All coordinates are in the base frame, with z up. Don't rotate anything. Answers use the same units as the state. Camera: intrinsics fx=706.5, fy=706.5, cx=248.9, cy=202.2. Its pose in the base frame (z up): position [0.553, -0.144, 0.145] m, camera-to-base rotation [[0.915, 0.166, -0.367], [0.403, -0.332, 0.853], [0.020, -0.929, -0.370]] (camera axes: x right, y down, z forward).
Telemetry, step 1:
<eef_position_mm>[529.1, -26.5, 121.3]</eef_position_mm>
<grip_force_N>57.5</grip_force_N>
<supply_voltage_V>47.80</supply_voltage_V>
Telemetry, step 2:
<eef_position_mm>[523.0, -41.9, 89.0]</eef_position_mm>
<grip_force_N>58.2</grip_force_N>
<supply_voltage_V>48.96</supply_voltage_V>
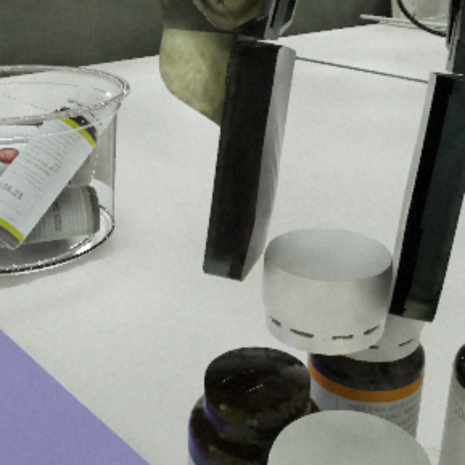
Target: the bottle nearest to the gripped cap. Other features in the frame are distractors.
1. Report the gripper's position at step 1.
[529.1, -26.5, 121.3]

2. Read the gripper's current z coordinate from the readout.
89.0 mm

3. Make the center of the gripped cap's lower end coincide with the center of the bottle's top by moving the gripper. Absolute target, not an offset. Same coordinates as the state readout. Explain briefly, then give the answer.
Now at [523.0, -41.9, 89.0]
Move by [-8.4, -9.1, -8.0]
x: 523.0 - 8.4 = 514.6
y: -41.9 - 9.1 = -51.0
z: 89.0 - 8.0 = 81.0
Final answer: [514.6, -51.0, 81.0]

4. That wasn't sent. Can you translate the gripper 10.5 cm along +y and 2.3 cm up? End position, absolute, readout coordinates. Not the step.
[523.0, 63.1, 112.0]
